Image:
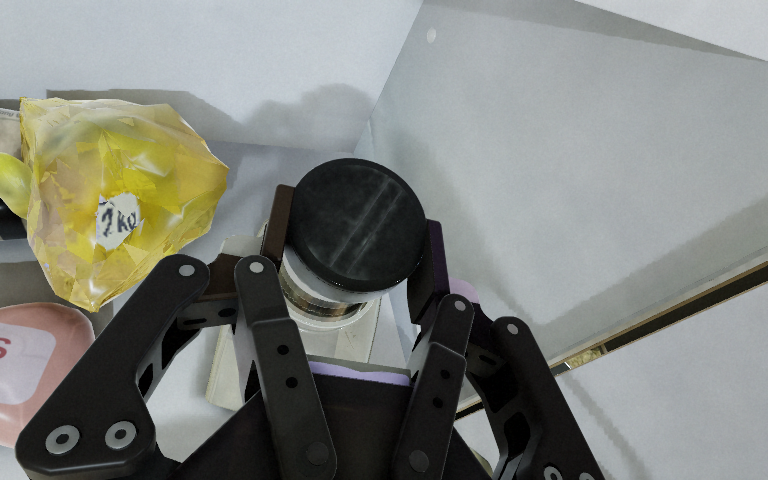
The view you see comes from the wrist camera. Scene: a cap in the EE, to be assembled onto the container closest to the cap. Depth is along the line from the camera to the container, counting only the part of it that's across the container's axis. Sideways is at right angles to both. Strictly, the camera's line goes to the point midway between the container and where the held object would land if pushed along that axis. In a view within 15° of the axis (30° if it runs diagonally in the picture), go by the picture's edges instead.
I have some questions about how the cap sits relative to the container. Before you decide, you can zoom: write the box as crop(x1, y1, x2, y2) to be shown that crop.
crop(150, 90, 420, 360)
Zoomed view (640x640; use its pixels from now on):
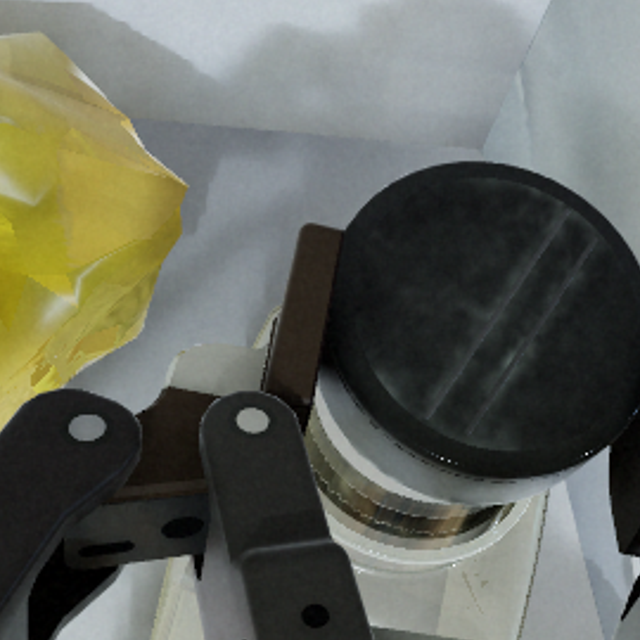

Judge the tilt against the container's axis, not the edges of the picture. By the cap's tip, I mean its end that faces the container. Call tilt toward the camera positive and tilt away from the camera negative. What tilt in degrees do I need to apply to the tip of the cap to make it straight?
+12°

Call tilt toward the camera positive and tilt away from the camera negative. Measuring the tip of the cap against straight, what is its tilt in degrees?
-12°
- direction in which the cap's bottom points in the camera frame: [-0.31, 0.35, 0.88]
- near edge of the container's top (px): (376, 493)
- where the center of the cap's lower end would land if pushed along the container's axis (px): (437, 411)
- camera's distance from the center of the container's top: 20.5 cm

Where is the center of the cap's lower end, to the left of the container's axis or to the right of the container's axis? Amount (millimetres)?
right, 2.3 mm

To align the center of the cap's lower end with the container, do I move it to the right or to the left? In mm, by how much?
left, 2.3 mm
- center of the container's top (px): (433, 393)

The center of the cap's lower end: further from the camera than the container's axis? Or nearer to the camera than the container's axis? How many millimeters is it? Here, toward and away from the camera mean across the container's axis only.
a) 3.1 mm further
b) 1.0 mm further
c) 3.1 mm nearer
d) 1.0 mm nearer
c

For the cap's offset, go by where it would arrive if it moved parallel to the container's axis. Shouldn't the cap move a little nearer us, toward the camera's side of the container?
No
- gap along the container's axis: 21.1 mm
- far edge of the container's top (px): (482, 307)
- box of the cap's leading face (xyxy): [311, 212, 618, 506]
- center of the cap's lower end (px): (471, 352)
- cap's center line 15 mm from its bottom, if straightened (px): (499, 303)
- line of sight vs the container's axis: 35°
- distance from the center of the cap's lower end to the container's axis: 3.9 mm
